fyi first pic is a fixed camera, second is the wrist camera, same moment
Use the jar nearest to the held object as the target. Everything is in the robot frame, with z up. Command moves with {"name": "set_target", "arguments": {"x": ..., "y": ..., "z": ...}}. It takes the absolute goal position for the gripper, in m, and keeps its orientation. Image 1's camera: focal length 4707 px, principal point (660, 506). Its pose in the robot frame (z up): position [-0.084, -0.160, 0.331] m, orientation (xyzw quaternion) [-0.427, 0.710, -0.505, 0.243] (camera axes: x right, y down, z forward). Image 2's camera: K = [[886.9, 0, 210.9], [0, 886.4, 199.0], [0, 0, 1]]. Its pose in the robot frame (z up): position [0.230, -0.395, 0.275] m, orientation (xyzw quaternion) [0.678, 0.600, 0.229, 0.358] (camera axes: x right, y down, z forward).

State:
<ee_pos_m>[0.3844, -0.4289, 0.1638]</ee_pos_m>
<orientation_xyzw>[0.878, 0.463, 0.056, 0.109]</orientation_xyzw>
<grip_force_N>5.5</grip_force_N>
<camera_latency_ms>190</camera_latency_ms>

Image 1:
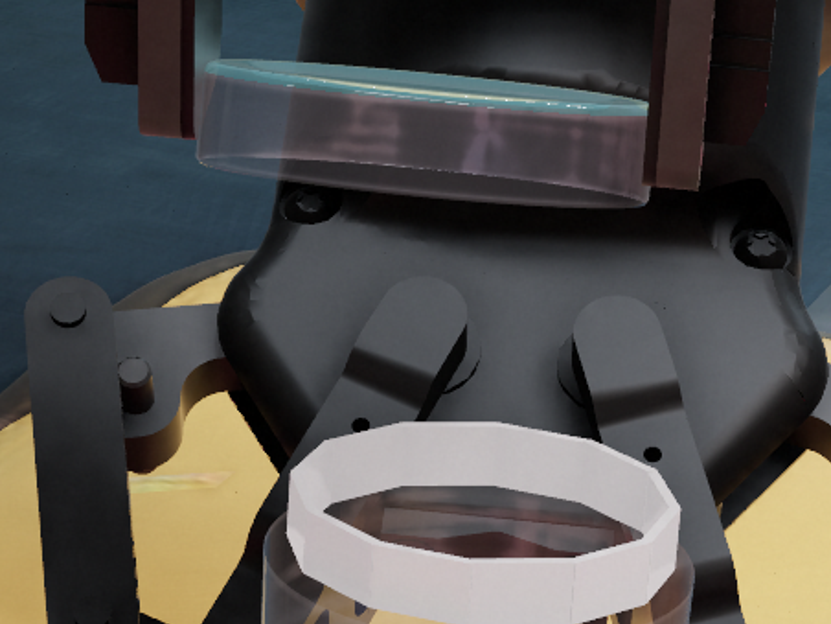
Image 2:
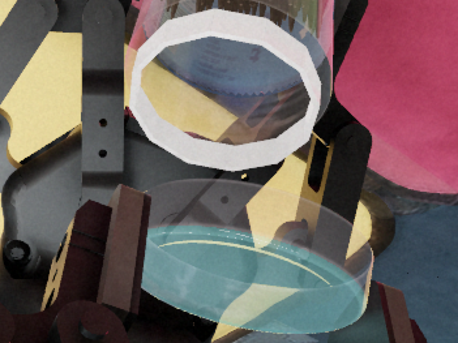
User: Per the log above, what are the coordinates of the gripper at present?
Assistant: [0.3844, -0.4289, 0.1638]

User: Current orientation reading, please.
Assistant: [0.878, 0.463, 0.056, 0.109]

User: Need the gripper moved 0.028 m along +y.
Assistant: {"name": "set_target", "arguments": {"x": 0.3844, "y": -0.4009, "z": 0.1638}}
